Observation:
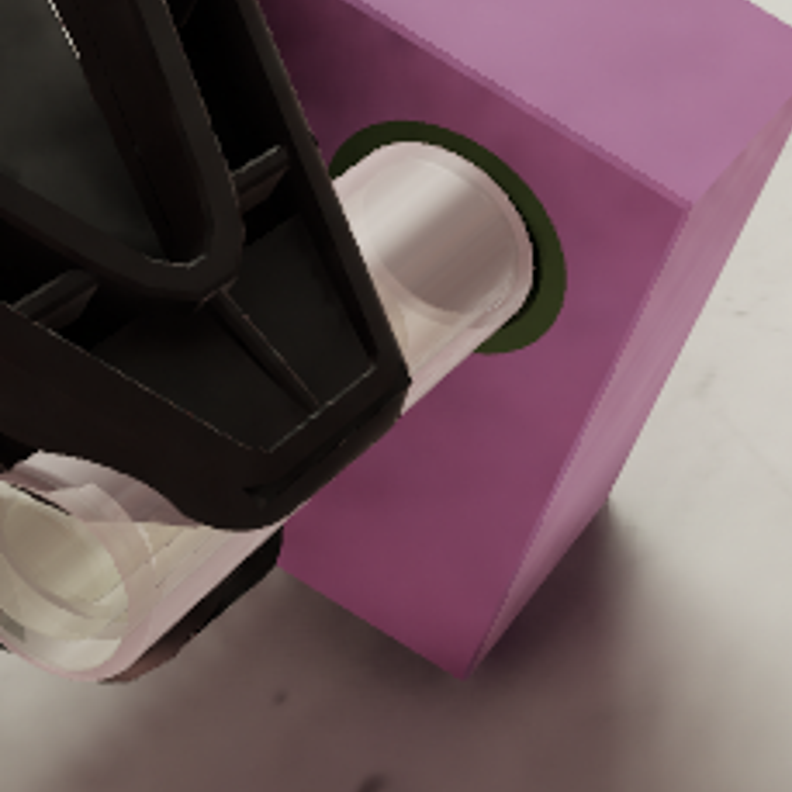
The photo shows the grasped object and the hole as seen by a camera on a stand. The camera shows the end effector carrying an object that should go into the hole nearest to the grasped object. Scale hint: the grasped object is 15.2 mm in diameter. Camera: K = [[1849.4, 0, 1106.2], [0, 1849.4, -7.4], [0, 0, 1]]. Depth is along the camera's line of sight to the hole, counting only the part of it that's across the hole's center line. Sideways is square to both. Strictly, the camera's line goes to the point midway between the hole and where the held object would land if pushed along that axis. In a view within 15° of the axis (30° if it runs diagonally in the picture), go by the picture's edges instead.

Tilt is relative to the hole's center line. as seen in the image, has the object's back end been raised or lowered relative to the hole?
it's been raised.

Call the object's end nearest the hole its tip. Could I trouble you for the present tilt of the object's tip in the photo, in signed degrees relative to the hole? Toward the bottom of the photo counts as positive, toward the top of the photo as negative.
+2°

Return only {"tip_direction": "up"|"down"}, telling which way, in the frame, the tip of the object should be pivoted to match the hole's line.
{"tip_direction": "up"}

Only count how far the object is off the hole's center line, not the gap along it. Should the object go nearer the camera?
No

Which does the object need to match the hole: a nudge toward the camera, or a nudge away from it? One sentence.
It needs a nudge away from the camera.
